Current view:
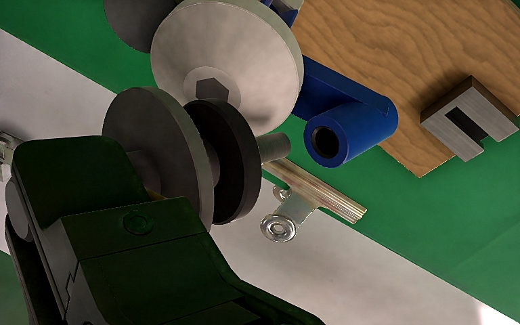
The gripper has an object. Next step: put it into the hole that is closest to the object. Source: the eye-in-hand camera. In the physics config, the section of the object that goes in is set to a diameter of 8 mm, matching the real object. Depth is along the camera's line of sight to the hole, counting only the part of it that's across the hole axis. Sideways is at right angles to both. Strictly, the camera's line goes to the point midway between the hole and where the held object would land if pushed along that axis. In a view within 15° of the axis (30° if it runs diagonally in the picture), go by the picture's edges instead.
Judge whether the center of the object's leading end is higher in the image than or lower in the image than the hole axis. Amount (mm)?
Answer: higher, 5.5 mm
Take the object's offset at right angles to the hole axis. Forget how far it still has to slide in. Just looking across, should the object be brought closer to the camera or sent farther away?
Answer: closer
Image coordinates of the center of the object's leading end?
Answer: (283, 144)
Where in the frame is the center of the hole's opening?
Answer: (325, 142)
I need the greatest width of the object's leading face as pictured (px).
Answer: 26 px
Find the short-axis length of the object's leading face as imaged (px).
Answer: 18 px
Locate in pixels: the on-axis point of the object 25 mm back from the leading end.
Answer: (220, 159)
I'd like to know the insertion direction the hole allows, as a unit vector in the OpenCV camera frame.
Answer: [0.66, -0.35, 0.67]
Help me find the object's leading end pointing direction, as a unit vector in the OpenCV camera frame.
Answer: [0.72, -0.19, 0.67]
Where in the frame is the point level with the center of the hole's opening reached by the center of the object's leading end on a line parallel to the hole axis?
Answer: (298, 136)
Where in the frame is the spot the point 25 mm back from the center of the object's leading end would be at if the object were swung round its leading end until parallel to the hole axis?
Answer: (226, 173)
